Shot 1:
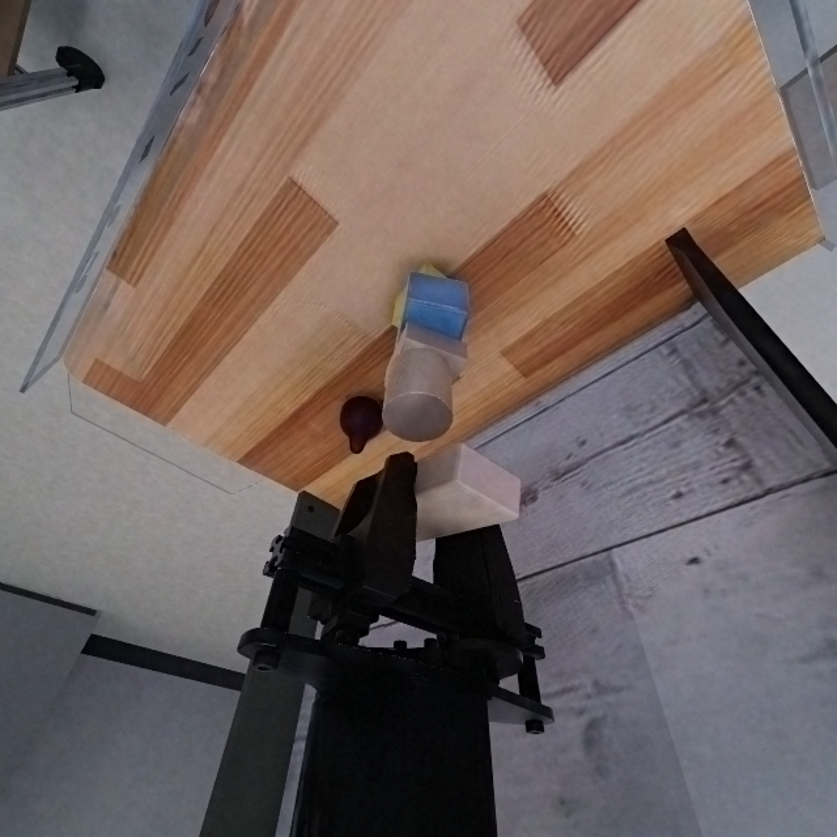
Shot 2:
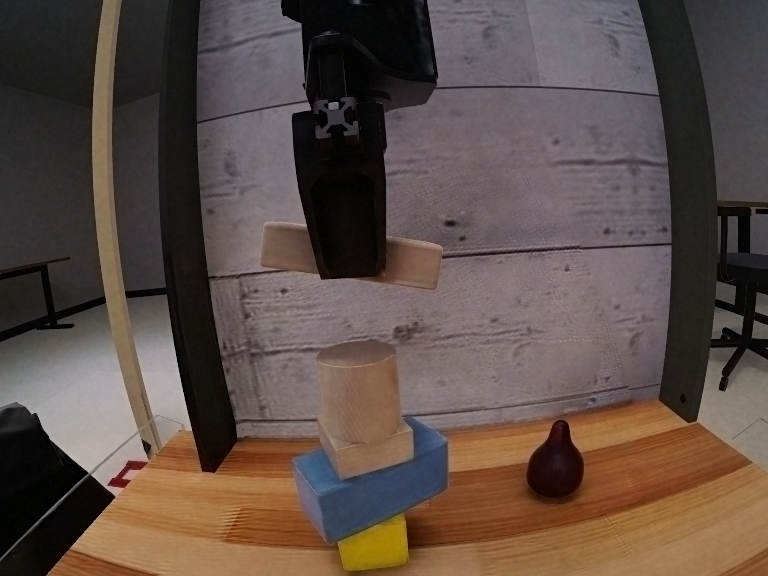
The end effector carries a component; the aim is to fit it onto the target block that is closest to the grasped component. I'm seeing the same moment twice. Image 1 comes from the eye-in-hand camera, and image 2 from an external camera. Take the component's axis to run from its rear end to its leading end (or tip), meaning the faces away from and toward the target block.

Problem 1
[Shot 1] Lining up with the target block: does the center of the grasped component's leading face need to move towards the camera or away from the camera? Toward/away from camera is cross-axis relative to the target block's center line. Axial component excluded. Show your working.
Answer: Shot 1: leading end at [432, 481], target block at [417, 419]
Shot 2: leading end at [348, 273], target block at [356, 352]
Let g be the gap along the axis, d the offset away from shot 1's camera, and s the offset to the right in shot 1
s ≈ 6.7 mm
In shot 1 it looks 23.1 mm out along the axis: 0.7 g + 0.71 d - 0.02 s = 23.1
In shot 2 it looks 0.3 mm across the axis (right is positive): 0.8 d - 0.6 s = 0.3
Solving: g = 27.7 mm, d = 5.4 mm
Answer: Towards
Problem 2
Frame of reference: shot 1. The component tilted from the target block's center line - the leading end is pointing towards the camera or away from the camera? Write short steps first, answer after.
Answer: If it were straight, the component would be seen about 53° from end-on
It's seen about 64° from end-on
Its rear end leans 64 - 53 = 11° away from the camera, so its leading end points towards the camera
Answer: Towards
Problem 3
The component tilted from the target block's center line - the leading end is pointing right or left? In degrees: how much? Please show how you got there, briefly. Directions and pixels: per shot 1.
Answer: Leading end at [432, 481]
10 mm back along its center line: [428, 506]
If it were straight, that would be at [432, 504]
The difference has a component of 3.8 px left
At about 2.78 px/mm, that's 3.8 / 2.78 = 1.4 mm
Its rear end leans asin(1.4 / 10) = 8° that way, so its leading end points right
Answer: Right, 8°
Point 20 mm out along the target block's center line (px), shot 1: [415, 456]
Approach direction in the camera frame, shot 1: [0.04, -0.70, 0.71]
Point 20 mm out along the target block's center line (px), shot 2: [350, 298]
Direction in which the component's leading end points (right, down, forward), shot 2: [-0.14, 0.98, 0.15]
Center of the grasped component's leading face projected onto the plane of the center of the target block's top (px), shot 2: [356, 344]
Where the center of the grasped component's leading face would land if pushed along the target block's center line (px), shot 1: [433, 429]
